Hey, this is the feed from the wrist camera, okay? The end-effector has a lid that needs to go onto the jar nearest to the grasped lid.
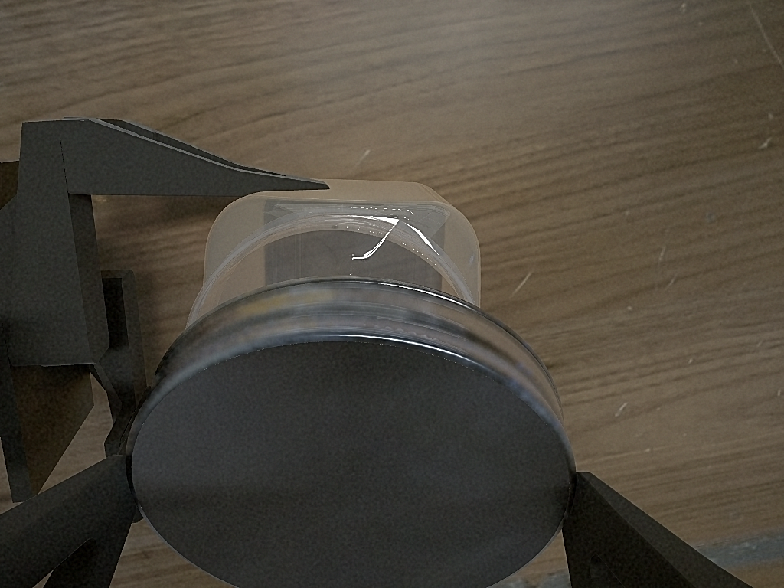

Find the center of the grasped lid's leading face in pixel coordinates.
(356, 442)
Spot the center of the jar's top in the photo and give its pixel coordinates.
(335, 375)
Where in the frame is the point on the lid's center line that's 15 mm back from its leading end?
(351, 504)
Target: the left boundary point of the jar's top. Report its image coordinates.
(180, 357)
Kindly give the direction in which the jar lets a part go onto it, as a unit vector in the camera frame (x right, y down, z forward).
[-0.03, -0.26, 0.97]
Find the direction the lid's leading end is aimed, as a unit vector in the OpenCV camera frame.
[0.02, -0.57, 0.82]
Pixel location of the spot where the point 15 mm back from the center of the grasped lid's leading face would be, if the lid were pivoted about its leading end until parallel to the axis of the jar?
(353, 484)
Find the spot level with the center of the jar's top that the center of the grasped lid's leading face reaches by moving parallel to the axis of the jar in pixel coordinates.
(360, 388)
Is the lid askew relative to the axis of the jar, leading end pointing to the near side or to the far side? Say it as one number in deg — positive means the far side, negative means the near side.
-20
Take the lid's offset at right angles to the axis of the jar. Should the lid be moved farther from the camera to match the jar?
No
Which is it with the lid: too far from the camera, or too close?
Too far from the camera, 3 mm.
